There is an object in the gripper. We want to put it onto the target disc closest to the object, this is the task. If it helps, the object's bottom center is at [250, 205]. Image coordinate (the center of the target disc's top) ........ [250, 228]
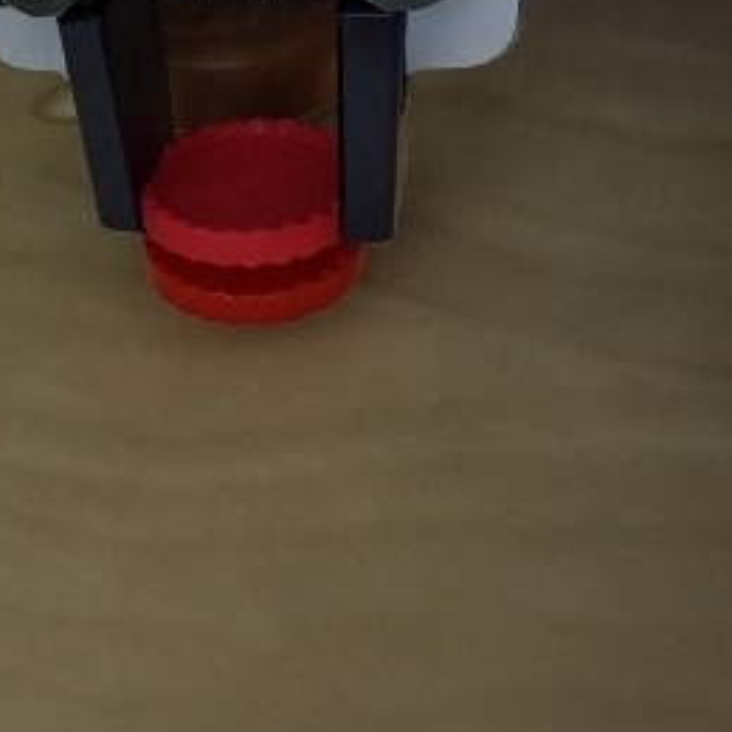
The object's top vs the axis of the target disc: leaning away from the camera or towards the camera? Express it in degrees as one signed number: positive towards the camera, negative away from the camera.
-1
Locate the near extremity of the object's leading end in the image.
[252, 269]
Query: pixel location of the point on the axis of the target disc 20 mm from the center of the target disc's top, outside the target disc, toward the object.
[246, 110]
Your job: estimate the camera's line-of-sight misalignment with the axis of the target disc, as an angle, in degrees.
55°
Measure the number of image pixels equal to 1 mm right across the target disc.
6.9
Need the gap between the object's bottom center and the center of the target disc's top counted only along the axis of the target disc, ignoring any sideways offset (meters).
0.0042 m
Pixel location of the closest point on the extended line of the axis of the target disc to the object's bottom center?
[249, 204]
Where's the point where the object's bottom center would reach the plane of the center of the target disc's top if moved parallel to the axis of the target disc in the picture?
[251, 229]
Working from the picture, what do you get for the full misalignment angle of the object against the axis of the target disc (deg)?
2°
